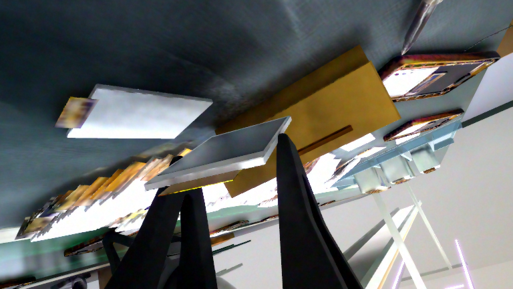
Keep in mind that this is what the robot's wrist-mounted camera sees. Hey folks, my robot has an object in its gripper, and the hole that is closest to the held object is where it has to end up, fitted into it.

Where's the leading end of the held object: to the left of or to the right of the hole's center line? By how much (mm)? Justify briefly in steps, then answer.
Leading end at (250, 128), hole at (314, 145)
Gap along the axis ≈ 21.8 mm
Pushed straight in, it lands at (263, 122)
Its miss has a component of 51.6 px to the left
Scale that way ≈ 1.84 px/mm
Offset = 51.6 / 1.84 = 28.0 mm
=> 28.0 mm left

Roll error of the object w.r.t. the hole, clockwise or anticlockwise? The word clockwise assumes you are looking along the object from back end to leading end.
clockwise

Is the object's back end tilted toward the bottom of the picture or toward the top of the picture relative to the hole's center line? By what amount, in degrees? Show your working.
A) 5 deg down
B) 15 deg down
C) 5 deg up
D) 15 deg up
Leading end at (250, 128)
50 mm back along its center line: (212, 166)
If it were straight, that would be at (199, 153)
The difference has a component of 11.9 px toward the bottom of the picture
At about 2.98 px/mm, that's 11.9 / 2.98 = 4.0 mm
Its back end leans asin(4.0 / 50) = 5° that way, so its leading end points toward the top of the picture
=> A

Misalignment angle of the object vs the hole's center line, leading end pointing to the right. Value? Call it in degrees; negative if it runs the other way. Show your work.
Leading end at (250, 128)
50 mm back along its center line: (212, 166)
If it were straight, that would be at (199, 153)
The difference has a component of 12.1 px to the right
At about 2.79 px/mm, that's 12.1 / 2.79 = 4.3 mm
Its back end leans asin(4.3 / 50) = 5° that way, so its leading end points to the left
=> -5

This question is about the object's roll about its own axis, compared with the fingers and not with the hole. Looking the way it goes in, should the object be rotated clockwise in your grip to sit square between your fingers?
Yes

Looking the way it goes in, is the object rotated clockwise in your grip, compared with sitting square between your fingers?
No

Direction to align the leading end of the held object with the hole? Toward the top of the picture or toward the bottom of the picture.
down

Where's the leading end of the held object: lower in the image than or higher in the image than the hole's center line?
higher

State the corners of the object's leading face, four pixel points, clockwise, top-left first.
(211, 136), (290, 114), (292, 119), (212, 141)

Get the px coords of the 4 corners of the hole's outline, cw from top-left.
(278, 159), (350, 124), (353, 130), (281, 165)

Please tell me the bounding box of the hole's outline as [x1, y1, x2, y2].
[278, 124, 353, 165]

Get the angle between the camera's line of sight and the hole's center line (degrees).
15

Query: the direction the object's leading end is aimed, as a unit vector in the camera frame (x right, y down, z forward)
[0.22, -0.30, 0.93]
